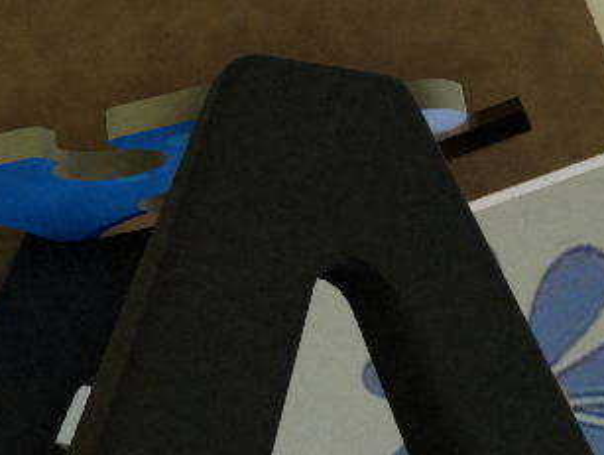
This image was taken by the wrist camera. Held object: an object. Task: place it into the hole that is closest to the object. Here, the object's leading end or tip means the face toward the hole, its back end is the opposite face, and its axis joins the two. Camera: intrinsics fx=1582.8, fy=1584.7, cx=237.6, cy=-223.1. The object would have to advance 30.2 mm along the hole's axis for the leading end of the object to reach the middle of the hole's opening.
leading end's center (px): (217, 199)
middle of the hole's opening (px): (289, 200)
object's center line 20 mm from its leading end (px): (126, 158)
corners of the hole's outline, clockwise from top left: (59, 267), (518, 96), (531, 129), (68, 300)
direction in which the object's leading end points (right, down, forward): [0.35, 0.39, 0.85]
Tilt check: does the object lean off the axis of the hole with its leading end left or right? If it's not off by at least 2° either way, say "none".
right
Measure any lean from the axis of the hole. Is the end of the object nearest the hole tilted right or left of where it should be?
right
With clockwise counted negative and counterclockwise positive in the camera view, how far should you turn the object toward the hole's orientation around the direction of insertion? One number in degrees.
+8°
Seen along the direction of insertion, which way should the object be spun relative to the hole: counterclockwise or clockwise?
It should be spun counterclockwise.
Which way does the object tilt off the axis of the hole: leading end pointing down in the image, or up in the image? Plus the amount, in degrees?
9° down
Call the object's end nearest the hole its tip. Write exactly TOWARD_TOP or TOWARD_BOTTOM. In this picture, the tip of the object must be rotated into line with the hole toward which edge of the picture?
TOWARD_TOP
